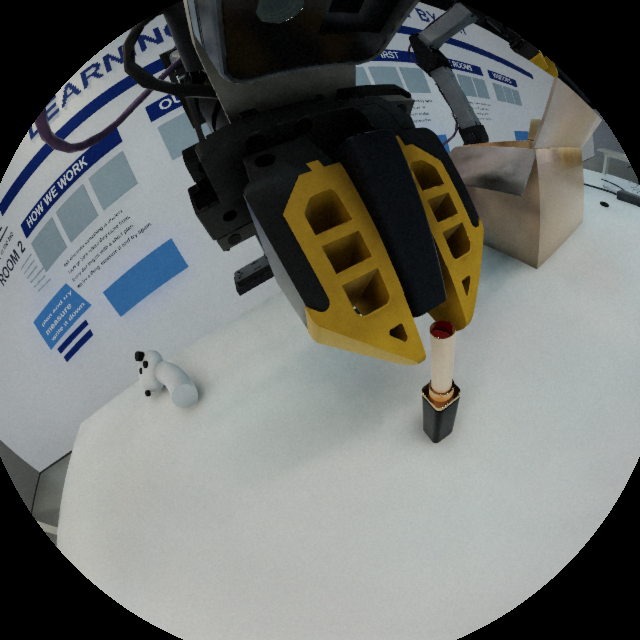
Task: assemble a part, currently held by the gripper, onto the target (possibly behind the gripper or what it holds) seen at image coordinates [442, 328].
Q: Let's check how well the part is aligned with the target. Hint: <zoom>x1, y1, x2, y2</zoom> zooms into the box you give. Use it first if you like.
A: <zoom>330, 190, 510, 370</zoom>
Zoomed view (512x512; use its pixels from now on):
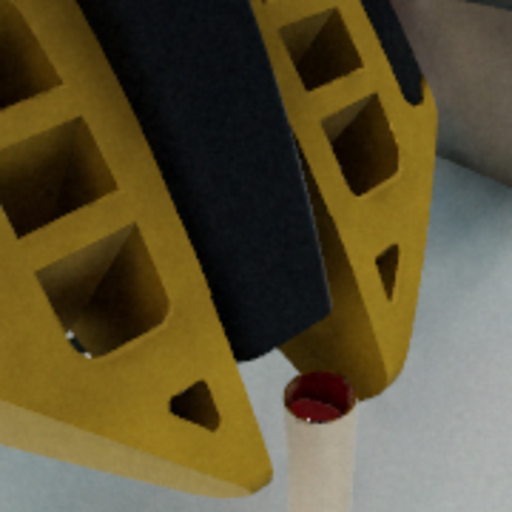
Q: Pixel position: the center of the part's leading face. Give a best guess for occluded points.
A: (253, 317)
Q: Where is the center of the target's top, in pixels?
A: (320, 395)
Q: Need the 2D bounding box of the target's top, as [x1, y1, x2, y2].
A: [282, 369, 357, 423]
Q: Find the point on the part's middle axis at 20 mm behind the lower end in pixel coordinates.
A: (206, 151)
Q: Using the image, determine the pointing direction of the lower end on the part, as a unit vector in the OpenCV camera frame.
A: [0.40, 0.82, 0.40]
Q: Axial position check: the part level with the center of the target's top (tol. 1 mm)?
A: No
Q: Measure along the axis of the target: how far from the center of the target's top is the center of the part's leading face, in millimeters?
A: 10 mm
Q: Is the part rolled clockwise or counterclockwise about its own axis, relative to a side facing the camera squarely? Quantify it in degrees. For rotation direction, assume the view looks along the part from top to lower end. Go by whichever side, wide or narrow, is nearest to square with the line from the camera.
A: 31 degrees counterclockwise
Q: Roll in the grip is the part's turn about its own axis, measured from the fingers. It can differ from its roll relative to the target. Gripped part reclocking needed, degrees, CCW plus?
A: +3°
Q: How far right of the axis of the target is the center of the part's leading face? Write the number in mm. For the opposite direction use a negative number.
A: -7
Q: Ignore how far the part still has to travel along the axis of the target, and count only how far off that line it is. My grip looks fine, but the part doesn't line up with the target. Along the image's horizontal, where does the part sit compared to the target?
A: To the left of it.
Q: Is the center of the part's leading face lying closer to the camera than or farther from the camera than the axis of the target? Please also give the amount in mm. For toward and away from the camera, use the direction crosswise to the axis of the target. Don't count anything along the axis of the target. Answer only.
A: 3 mm farther
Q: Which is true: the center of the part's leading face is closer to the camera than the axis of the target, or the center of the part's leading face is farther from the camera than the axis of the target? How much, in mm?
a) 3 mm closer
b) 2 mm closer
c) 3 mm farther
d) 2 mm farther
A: c
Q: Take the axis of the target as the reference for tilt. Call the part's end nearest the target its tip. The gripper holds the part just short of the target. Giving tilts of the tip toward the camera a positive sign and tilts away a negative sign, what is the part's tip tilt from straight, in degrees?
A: +9°
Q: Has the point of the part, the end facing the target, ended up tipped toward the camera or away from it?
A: Toward the camera
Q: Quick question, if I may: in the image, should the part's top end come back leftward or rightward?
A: It should come back 6° rightward.
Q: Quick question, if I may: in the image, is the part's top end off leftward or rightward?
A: It is off 6° leftward.
